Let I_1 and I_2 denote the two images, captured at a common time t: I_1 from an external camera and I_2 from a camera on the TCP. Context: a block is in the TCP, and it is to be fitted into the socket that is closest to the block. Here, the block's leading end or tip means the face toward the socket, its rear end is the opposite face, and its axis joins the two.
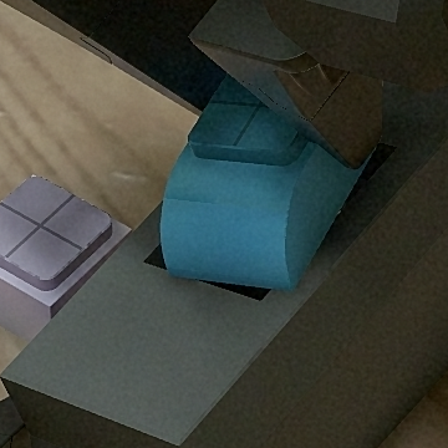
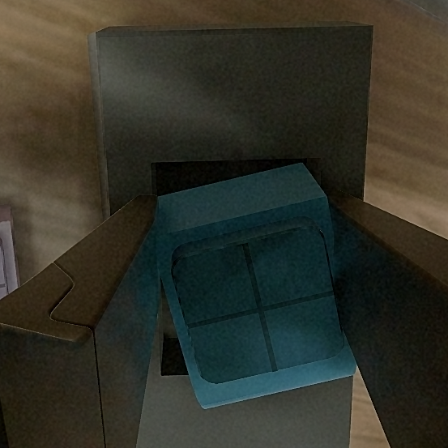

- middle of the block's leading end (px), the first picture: (275, 208)
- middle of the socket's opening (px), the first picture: (270, 204)
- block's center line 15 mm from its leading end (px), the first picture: (255, 159)
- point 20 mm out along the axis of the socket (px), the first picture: (242, 138)
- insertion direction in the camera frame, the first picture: [0.32, 0.72, 0.61]
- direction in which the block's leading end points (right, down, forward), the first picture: [0.31, 0.71, 0.63]
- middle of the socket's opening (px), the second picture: (237, 272)
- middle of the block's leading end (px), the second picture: (251, 279)
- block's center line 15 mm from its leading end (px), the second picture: (261, 319)
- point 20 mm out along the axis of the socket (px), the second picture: (246, 326)
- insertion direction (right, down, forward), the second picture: [-0.02, -0.25, 0.97]
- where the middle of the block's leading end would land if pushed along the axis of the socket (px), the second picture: (251, 277)
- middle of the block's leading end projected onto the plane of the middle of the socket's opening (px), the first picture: (277, 211)
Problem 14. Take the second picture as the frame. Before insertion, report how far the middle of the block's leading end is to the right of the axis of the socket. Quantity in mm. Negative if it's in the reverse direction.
3
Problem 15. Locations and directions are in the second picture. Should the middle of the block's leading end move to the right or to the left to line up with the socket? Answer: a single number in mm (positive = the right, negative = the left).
-3
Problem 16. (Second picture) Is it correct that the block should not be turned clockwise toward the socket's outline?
No
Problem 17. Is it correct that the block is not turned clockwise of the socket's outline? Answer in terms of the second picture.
Yes
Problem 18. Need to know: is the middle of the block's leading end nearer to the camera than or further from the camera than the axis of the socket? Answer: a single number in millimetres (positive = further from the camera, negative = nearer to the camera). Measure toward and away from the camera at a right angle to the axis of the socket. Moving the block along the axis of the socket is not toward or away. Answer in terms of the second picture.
2
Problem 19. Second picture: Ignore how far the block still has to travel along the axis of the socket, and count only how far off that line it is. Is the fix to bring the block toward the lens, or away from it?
Toward the lens, 2 mm.
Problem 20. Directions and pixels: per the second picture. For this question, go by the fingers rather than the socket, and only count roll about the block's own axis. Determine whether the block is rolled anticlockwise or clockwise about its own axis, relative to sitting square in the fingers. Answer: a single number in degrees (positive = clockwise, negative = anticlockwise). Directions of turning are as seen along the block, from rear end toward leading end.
-12
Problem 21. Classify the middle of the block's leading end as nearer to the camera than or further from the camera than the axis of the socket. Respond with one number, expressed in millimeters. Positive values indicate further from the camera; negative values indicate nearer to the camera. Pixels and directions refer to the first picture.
-3
